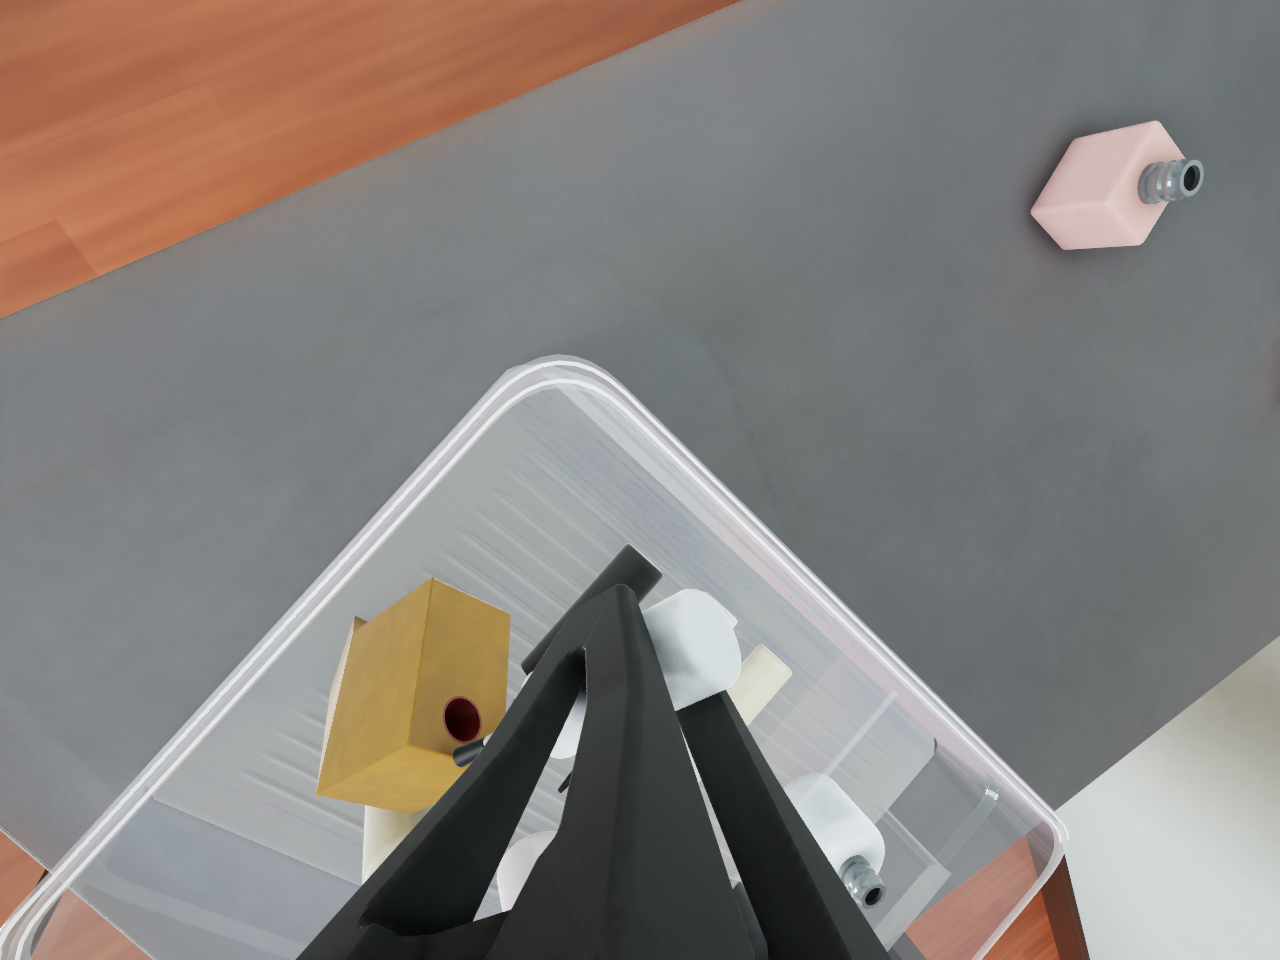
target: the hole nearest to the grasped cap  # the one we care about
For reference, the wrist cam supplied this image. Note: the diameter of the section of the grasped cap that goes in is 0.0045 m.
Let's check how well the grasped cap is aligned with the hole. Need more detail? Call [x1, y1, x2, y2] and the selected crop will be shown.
[320, 660, 540, 880]
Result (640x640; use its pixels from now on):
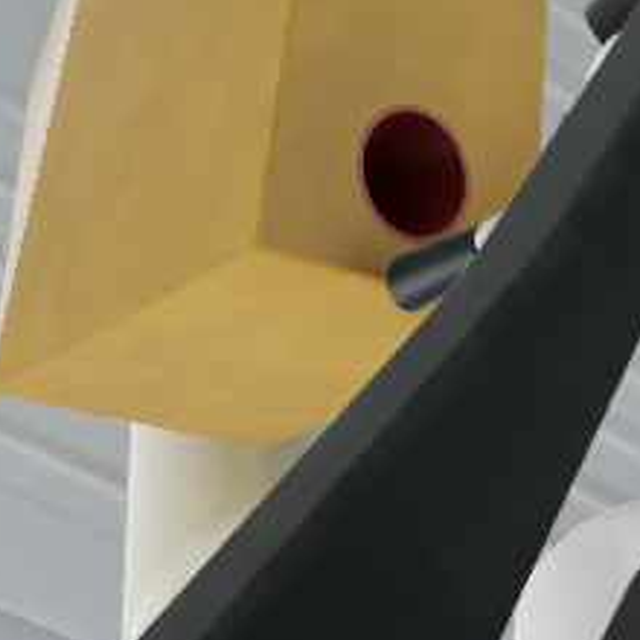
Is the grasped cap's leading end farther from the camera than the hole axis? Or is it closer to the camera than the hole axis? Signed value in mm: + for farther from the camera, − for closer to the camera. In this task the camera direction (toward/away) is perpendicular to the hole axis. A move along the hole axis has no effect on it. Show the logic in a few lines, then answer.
Leading end at (409, 282), hole at (415, 173)
Gap along the axis ≈ 1.8 mm
Pushed straight in, it lands at (394, 290)
Its miss has a component of 63.4 px closer to the camera
Scale that way ≈ 10.12 px/mm
Offset = 63.4 / 10.12 = 6.3 mm
Final answer: -6.3
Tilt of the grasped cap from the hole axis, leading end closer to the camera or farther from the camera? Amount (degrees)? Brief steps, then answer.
Leading end at (409, 282)
10 mm back along its center line: (491, 242)
If it were straight, that would be at (493, 240)
The difference has a component of 2.9 px closer to the camera
At about 10.3 px/mm, that's 2.9 / 10.3 = 0.3 mm
Its back end leans asin(0.3 / 10) = 2° that way, so its leading end points farther from the camera
Final answer: Farther, 2 deg
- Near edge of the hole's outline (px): (368, 195)
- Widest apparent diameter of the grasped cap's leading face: 61 px
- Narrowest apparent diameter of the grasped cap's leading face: 48 px
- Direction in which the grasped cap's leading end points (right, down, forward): [-0.74, 0.49, 0.46]
